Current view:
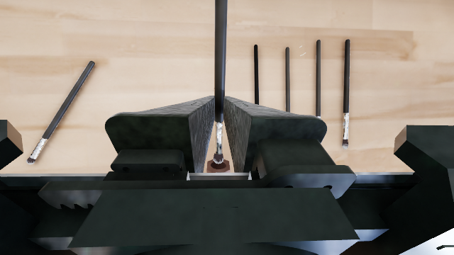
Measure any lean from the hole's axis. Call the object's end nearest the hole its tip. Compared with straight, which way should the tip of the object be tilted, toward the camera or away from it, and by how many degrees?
Toward the camera, 9°
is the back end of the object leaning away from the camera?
no
